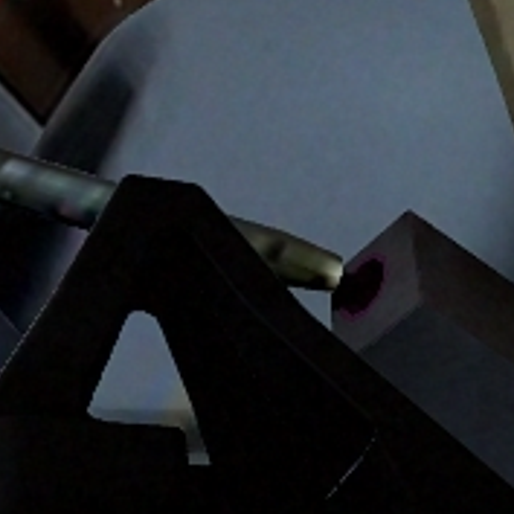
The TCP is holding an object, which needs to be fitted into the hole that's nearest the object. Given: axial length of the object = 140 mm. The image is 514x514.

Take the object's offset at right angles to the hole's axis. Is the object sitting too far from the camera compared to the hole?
Yes
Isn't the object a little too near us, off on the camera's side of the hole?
No
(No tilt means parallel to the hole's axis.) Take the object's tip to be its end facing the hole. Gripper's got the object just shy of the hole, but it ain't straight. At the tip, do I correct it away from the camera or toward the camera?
Away
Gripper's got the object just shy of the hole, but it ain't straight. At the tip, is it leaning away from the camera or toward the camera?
Toward
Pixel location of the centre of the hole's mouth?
[363, 286]
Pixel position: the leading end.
[336, 274]
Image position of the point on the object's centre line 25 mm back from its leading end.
[201, 234]
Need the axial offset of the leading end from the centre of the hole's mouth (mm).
4 mm
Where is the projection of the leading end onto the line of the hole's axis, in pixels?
[345, 274]
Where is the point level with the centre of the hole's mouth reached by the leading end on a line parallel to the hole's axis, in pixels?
[353, 285]
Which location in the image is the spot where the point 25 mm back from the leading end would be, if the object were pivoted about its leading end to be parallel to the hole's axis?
[224, 199]
